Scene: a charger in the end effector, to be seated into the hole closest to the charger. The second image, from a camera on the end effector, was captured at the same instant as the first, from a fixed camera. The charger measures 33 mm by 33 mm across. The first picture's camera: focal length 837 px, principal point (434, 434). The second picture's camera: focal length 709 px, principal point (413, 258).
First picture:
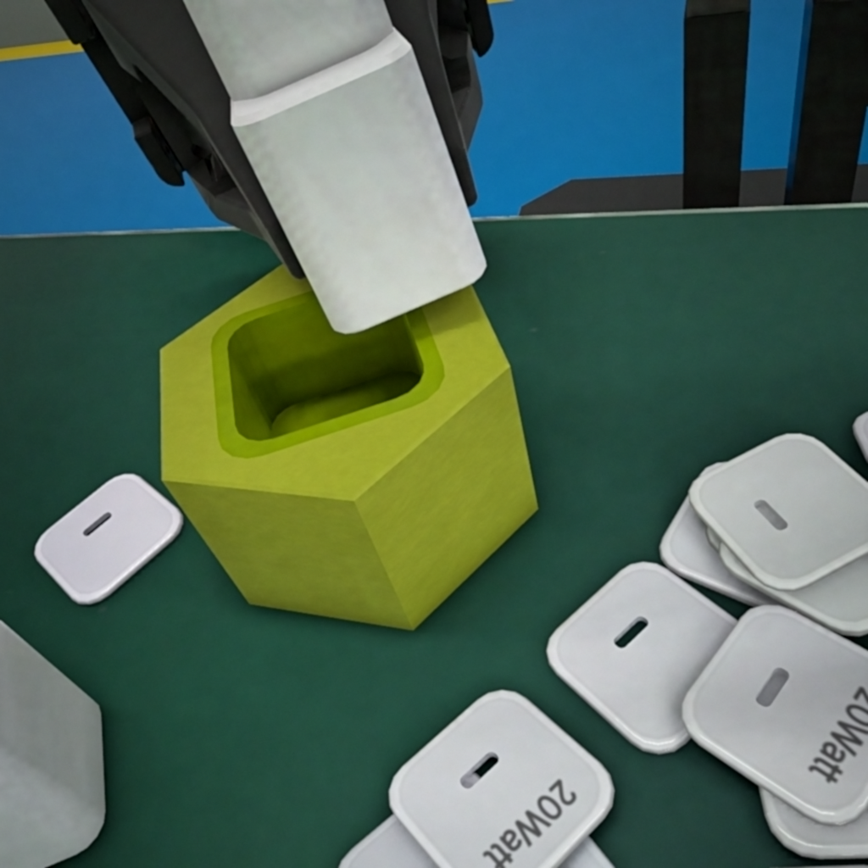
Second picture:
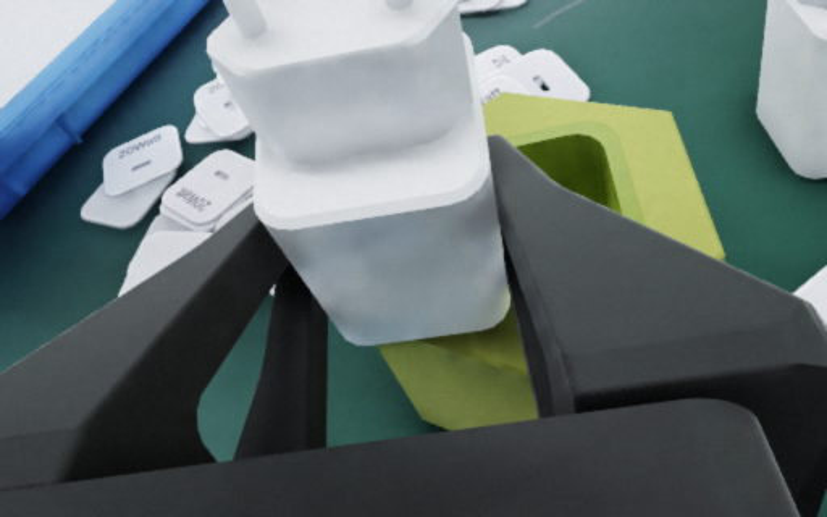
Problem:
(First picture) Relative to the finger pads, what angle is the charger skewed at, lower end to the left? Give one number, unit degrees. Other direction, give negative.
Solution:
0
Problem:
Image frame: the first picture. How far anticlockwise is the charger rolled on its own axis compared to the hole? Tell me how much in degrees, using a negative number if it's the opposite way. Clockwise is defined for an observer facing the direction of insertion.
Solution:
1
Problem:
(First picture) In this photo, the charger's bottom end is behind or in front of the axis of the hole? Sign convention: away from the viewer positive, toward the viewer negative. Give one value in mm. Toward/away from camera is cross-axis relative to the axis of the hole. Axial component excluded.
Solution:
11
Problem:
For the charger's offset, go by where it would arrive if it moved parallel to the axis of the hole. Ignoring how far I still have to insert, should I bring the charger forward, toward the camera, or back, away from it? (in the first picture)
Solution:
I should bring it forward.
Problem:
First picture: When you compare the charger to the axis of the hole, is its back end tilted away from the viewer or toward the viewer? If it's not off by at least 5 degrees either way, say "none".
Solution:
away
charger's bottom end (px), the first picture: (401, 275)
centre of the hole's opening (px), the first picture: (320, 355)
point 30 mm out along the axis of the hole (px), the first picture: (268, 231)
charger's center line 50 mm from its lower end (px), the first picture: (298, 31)
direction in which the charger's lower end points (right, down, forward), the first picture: [0.33, 0.74, 0.59]
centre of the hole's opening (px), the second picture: (521, 210)
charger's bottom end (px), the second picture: (419, 261)
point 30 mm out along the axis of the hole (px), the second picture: (491, 96)
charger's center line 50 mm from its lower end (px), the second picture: (353, 86)
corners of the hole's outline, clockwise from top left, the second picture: (428, 166), (599, 127), (636, 266), (433, 302)
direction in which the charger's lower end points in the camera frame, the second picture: [0.18, 0.47, 0.86]
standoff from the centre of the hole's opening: 4 mm
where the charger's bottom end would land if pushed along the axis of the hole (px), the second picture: (424, 274)
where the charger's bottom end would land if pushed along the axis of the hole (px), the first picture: (405, 291)
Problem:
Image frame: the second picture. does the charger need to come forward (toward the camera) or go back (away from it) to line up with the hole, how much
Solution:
back, 8 mm
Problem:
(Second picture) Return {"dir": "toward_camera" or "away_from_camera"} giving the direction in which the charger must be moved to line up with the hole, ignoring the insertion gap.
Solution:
{"dir": "away_from_camera"}
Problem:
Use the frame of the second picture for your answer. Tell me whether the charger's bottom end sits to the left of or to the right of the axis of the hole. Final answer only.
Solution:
left
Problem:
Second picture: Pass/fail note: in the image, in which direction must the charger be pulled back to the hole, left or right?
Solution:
Right
